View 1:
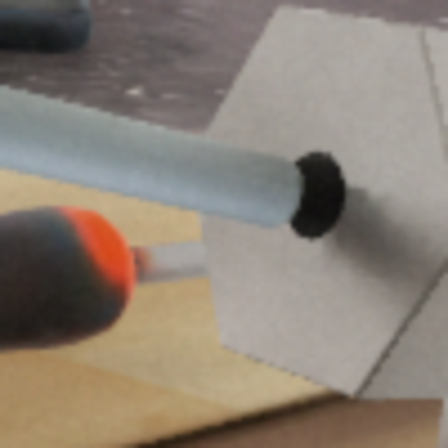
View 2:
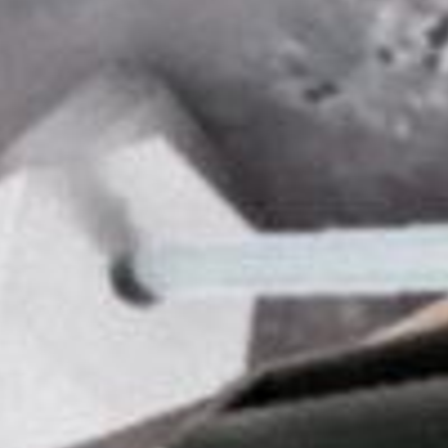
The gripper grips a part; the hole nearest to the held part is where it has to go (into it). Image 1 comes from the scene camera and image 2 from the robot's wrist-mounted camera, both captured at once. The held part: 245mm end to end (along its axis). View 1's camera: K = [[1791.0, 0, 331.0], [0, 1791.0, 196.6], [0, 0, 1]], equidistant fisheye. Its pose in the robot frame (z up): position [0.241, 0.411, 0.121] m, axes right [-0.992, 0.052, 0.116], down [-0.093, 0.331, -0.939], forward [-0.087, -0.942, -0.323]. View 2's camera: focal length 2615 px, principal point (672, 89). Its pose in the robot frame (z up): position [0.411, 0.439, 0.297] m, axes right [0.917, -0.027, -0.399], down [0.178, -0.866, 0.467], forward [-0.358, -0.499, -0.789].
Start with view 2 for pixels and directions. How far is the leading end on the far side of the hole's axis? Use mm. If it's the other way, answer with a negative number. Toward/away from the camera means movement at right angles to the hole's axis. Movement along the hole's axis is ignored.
0.2

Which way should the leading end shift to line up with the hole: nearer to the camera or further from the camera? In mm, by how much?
nearer, 0.2 mm

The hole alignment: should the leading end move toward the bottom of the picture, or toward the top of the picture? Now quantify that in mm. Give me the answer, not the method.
down, 0.2 mm

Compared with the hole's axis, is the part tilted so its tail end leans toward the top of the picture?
no

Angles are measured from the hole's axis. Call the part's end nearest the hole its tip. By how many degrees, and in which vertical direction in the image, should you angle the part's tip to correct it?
12° down
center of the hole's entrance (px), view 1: (314, 195)
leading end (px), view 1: (288, 195)
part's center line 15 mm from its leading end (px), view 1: (152, 162)
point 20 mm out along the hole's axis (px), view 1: (148, 180)
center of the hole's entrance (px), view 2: (139, 276)
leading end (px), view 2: (151, 268)
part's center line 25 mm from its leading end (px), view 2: (259, 263)
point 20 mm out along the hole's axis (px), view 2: (215, 241)
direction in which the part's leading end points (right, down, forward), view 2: [-0.68, 0.07, 0.73]
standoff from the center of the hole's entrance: 3.4 mm
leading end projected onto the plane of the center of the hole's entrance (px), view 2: (139, 273)
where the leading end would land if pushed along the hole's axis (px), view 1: (314, 198)
